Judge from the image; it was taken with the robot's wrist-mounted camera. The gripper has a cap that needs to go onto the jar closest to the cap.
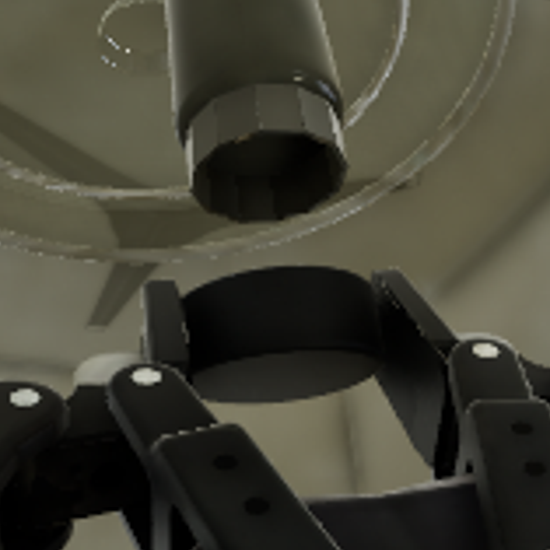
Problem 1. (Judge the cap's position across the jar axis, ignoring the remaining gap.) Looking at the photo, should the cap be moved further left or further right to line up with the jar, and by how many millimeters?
Further right, 2.9 mm
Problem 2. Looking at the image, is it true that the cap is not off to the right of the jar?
Yes
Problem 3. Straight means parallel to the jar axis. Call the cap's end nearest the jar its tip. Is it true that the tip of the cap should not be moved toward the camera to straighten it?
Yes
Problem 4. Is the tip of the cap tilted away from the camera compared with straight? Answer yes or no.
no
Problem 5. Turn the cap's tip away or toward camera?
away
